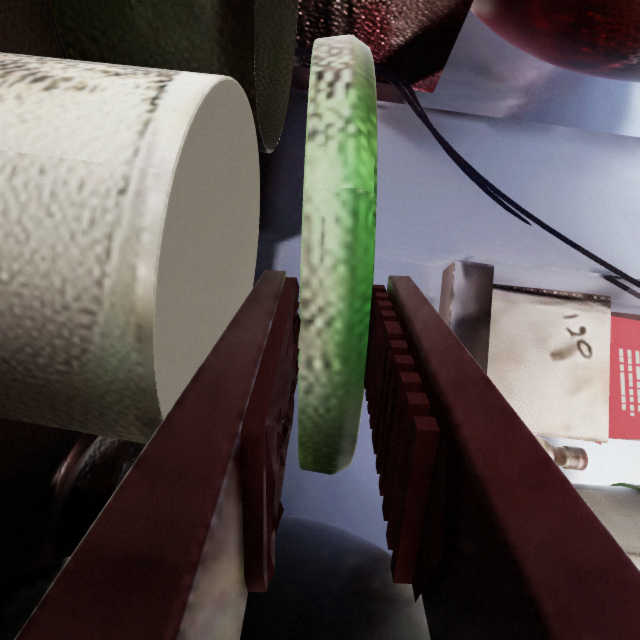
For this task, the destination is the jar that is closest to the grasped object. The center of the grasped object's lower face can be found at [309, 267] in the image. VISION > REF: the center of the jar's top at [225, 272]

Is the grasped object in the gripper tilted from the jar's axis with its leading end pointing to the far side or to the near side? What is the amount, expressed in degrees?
1° to the near side
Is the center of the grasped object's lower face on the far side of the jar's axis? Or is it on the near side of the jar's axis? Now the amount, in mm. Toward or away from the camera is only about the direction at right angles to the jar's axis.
5.0 mm to the near side
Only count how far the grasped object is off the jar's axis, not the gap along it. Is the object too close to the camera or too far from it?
Too close
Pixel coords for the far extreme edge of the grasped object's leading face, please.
[312, 270]
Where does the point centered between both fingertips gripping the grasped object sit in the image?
[334, 331]
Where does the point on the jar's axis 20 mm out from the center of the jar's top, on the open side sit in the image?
[286, 281]
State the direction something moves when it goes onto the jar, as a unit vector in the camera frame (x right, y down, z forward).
[-0.99, -0.14, 0.01]
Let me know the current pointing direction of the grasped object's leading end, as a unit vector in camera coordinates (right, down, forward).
[-1.00, -0.04, 0.00]
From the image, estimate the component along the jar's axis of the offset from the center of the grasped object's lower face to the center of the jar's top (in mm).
27.0
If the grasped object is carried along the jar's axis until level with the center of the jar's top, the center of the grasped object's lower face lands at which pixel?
[223, 254]
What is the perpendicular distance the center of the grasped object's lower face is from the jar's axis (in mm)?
7.4
